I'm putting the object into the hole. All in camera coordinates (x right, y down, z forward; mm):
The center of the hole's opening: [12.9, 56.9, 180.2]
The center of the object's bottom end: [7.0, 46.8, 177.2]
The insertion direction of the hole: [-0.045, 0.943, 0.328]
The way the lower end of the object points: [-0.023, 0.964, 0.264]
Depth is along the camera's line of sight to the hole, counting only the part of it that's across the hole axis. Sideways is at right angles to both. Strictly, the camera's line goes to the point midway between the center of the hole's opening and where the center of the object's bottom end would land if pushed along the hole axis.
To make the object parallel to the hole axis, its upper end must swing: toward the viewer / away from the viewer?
Toward
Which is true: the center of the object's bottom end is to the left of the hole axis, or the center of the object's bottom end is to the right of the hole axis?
Left
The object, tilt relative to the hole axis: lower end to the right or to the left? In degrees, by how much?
2° right
